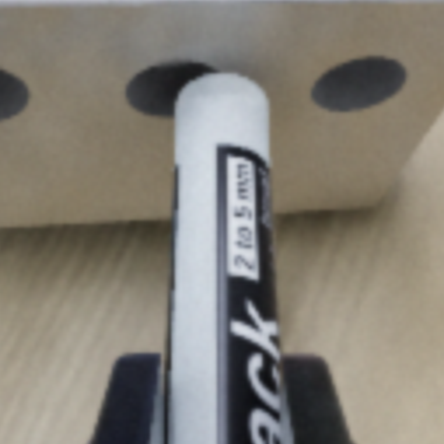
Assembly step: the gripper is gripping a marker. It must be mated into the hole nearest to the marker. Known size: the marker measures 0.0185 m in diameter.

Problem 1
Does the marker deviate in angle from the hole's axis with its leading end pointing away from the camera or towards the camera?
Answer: away
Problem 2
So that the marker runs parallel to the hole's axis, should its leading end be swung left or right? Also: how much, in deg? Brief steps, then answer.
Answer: Leading end at (221, 104)
50 mm back along its center line: (223, 350)
If it were straight, that would be at (265, 371)
The difference has a component of 40.0 px left
At about 6.5 px/mm, that's 40.0 / 6.5 = 6.2 mm
Its back end leans asin(6.2 / 50) = 7° that way, so its leading end points right
So: left, 7°
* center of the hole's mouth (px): (175, 90)
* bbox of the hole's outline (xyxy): [125, 60, 224, 117]
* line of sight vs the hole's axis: 57°
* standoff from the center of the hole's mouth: 4.6 mm
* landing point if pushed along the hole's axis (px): (218, 85)
